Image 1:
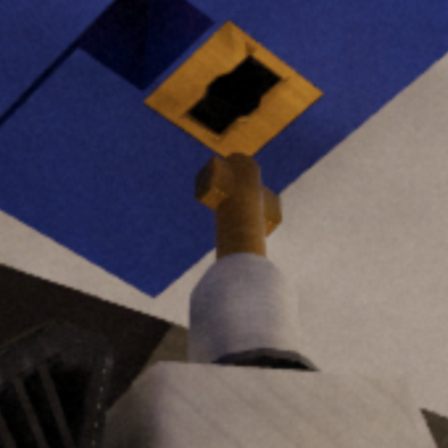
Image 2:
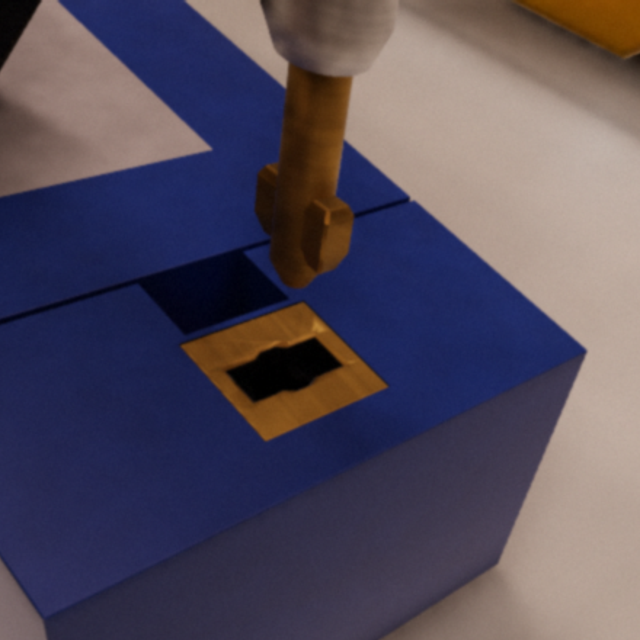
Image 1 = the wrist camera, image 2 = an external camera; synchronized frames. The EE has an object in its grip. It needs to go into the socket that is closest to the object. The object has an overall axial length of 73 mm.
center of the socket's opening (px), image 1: [233, 98]
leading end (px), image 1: [236, 160]
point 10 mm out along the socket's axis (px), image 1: [235, 142]
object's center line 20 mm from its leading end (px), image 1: [241, 255]
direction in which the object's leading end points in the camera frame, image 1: [-0.10, -0.59, 0.80]
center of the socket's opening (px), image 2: [285, 365]
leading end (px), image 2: [294, 282]
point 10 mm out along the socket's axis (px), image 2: [292, 301]
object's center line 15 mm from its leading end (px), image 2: [310, 156]
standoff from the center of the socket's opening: 13 mm
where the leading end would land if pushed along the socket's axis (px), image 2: [285, 368]
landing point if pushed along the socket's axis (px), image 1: [234, 101]
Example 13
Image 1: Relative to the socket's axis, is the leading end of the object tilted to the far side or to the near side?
far side
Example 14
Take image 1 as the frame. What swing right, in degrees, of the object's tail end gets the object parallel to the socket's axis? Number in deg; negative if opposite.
0
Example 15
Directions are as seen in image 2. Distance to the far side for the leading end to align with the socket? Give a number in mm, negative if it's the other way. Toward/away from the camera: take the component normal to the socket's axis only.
1
